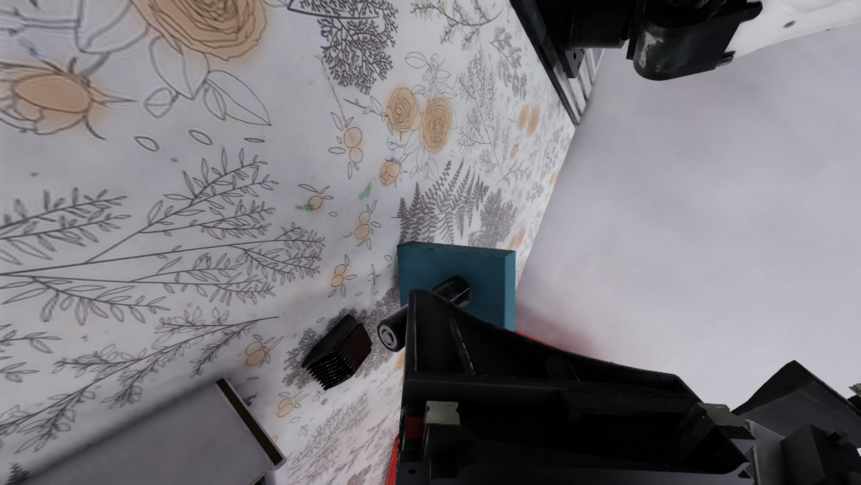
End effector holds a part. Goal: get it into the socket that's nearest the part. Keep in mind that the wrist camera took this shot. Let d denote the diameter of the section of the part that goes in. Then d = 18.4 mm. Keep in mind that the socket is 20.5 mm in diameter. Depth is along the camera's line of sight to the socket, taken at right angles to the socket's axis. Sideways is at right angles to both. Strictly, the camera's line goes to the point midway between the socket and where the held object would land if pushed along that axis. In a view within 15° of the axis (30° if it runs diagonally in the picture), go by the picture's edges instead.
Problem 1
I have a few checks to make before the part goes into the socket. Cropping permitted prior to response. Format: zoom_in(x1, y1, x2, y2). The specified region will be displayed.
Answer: zoom_in(400, 220, 520, 340)
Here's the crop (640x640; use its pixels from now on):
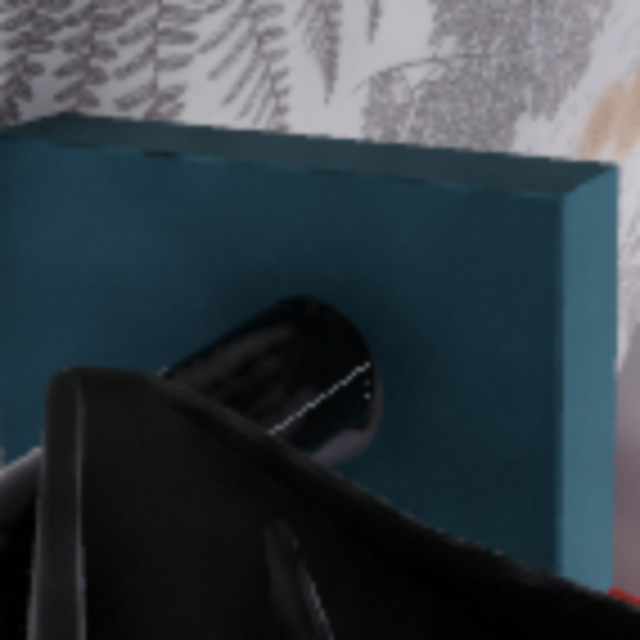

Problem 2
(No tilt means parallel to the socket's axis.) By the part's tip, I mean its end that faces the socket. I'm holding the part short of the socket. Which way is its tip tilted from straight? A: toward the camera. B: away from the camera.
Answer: A

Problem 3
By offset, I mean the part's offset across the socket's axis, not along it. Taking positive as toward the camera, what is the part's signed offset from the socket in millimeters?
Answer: +7 mm

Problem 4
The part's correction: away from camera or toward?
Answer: Away from the camera.

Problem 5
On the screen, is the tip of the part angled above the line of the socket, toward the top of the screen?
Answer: Yes

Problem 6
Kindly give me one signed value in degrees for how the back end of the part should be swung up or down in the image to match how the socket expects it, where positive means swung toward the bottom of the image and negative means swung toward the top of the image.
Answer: -2°

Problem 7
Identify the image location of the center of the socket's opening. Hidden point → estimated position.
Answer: (305, 382)

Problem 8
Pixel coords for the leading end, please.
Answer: (319, 359)

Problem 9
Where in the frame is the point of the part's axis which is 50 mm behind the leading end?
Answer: (48, 543)

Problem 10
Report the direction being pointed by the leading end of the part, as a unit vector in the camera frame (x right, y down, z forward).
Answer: [0.64, -0.28, 0.71]

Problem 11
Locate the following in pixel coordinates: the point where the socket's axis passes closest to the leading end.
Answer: (291, 391)
